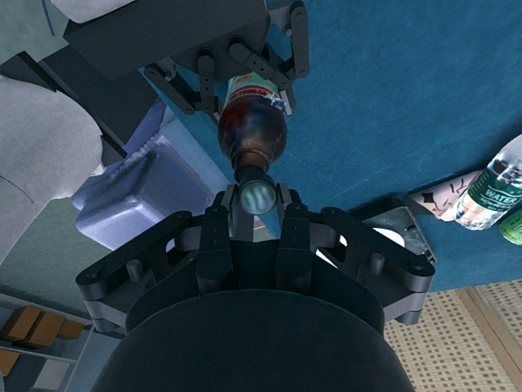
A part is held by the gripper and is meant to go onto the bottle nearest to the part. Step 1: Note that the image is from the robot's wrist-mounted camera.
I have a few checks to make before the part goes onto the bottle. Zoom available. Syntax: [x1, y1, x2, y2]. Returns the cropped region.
[210, 140, 310, 240]
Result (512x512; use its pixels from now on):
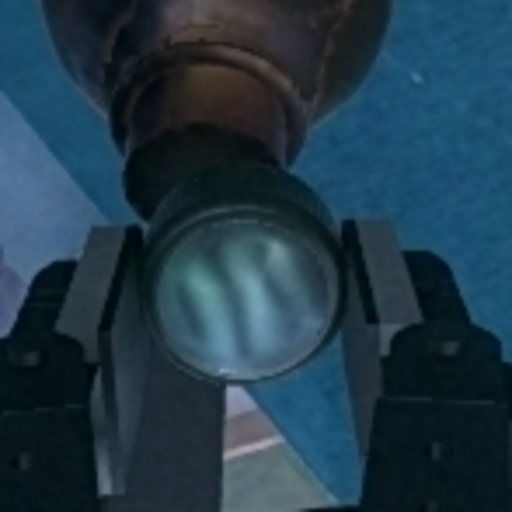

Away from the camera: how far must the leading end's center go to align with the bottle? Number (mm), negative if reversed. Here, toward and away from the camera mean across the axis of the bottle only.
0.0

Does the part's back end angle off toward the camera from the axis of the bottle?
Yes

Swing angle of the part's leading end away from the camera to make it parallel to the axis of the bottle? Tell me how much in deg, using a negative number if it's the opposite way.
-21

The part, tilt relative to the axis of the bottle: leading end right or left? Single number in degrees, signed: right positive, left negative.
0

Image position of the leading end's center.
[243, 252]

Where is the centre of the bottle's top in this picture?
[204, 185]

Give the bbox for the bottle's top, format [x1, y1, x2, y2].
[122, 121, 286, 243]

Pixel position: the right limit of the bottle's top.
[286, 189]

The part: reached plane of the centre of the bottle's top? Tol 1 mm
No

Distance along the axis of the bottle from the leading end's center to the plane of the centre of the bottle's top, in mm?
14.0 mm

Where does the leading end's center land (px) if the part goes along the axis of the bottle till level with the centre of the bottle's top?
[245, 187]
